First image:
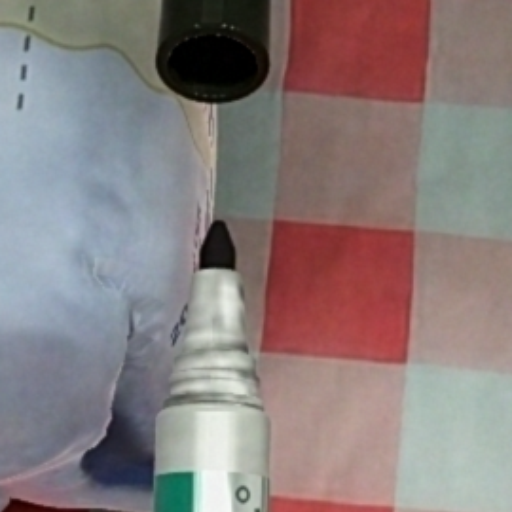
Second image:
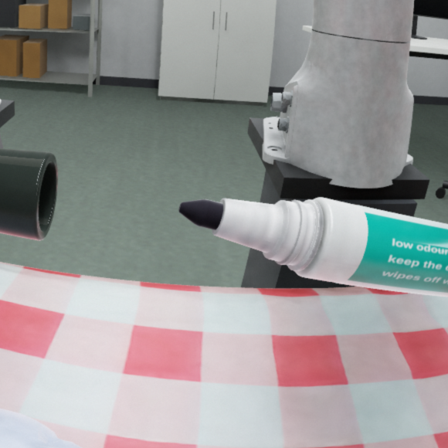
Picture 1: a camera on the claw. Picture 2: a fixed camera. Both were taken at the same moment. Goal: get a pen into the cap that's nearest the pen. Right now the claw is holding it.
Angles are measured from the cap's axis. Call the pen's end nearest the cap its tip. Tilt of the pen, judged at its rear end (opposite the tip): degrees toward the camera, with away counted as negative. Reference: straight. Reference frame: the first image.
-12°
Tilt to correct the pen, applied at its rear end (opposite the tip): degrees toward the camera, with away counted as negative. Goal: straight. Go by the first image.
12°
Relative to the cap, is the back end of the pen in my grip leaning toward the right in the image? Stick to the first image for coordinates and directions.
Yes
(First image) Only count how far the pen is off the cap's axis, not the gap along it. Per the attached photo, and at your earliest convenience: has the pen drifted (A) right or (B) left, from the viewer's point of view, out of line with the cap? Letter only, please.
A
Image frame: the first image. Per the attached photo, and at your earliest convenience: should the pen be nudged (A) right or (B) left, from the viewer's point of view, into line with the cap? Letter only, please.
B
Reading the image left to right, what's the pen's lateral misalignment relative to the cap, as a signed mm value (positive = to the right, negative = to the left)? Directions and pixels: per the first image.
+2.0 mm
